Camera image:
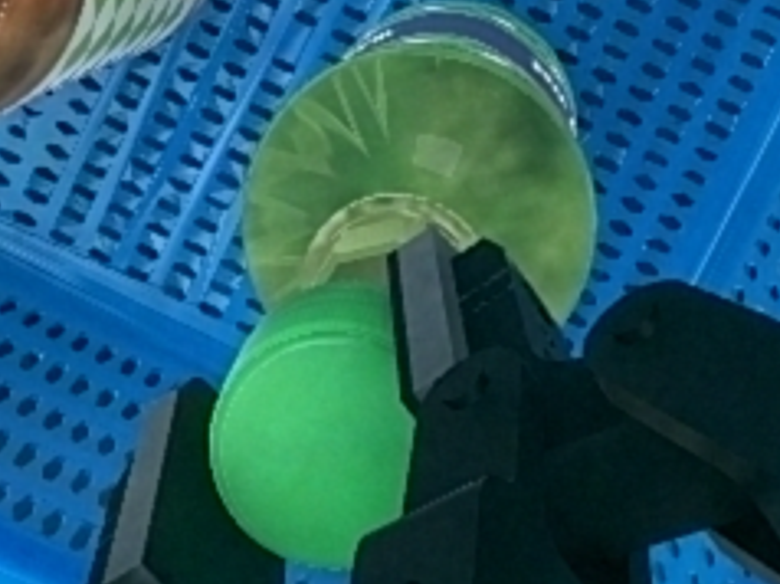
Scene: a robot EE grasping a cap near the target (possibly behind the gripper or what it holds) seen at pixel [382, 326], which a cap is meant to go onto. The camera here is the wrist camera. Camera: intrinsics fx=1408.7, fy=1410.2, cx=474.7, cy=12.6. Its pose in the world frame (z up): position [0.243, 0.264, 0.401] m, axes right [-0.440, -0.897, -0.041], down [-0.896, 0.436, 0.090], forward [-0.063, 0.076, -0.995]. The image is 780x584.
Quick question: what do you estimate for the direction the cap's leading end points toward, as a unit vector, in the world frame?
[-0.02, 0.01, -1.00]

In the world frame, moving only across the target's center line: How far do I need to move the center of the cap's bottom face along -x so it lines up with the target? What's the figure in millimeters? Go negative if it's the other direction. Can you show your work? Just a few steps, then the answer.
Move right ≈ 0.7 mm, along [-0.71, -0.70, 0.00]
Move to the far side ≈ -2.7 mm, along [-0.70, 0.71, 0.00]
x: 0.7 × -0.71 + -2.7 × -0.7 = 1.4 mm
=> -1.4

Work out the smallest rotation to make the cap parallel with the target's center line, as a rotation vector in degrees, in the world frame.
[0, -1, 0]

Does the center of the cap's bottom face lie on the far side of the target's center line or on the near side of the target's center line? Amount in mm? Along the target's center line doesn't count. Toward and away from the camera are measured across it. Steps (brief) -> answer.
Leading end at (352, 397), target at (382, 326)
Gap along the axis ≈ 22.2 mm
Pushed straight on, it lands at (372, 341)
Its miss has a component of 18.1 px to the far side
Scale that way ≈ 6.76 px/mm
Offset = 18.1 / 6.76 = 2.7 mm
=> 2.7 mm to the far side

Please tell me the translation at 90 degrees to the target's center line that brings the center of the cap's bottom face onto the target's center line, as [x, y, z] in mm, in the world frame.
[1.4, -2.4, 0.0]
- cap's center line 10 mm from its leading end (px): (341, 425)
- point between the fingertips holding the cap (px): (337, 393)
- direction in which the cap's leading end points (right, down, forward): [0.04, -0.07, 1.00]
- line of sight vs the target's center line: 19 deg
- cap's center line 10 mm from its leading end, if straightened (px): (342, 427)
